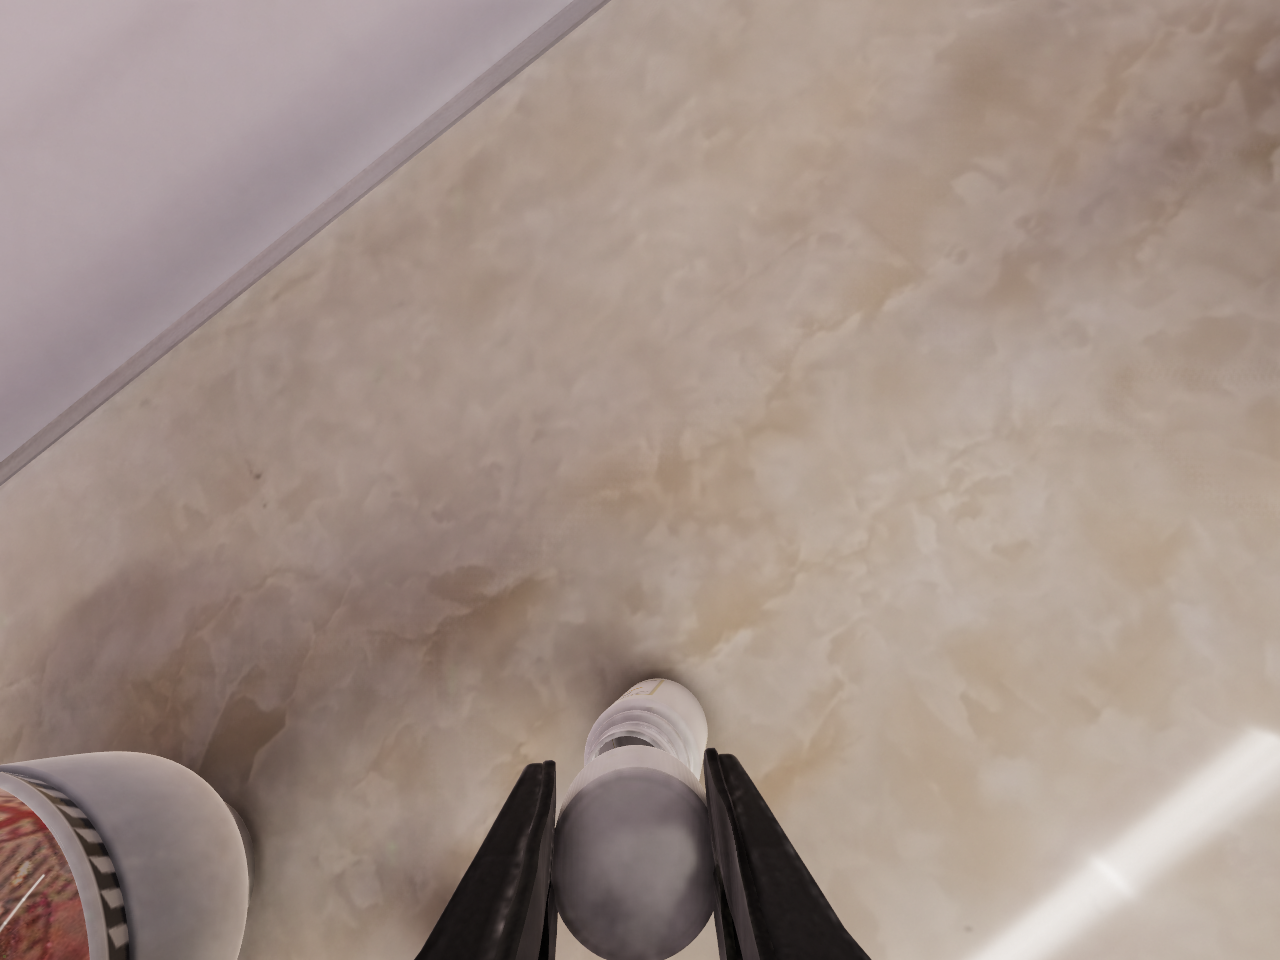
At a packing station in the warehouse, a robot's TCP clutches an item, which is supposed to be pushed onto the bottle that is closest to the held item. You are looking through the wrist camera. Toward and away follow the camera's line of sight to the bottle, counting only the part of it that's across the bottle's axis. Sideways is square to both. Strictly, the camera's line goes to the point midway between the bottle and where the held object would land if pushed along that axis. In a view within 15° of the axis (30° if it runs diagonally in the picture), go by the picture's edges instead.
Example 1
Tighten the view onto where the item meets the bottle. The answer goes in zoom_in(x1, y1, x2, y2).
zoom_in(500, 580, 880, 960)
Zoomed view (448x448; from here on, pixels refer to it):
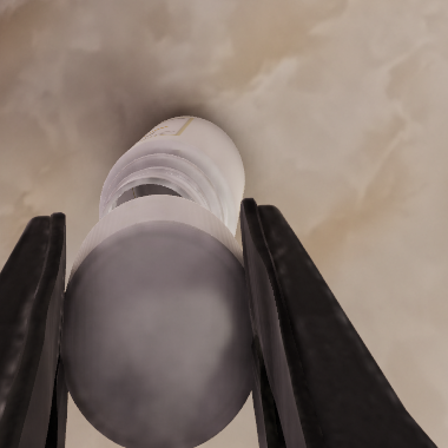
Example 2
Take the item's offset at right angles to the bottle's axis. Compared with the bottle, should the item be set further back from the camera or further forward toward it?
Further back
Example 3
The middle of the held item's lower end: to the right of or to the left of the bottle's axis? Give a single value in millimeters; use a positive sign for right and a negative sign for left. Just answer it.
5.5
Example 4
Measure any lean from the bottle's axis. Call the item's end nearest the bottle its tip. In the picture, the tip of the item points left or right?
left
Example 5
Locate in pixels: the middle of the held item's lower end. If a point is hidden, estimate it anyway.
(160, 293)
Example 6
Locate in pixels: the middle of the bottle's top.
(151, 239)
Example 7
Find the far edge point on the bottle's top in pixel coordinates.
(124, 293)
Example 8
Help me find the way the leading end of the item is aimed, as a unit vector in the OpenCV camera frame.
[-0.01, 0.21, 0.98]
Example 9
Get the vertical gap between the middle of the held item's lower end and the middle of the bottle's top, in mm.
36.9 mm
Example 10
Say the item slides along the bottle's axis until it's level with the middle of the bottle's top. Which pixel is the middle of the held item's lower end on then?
(191, 218)
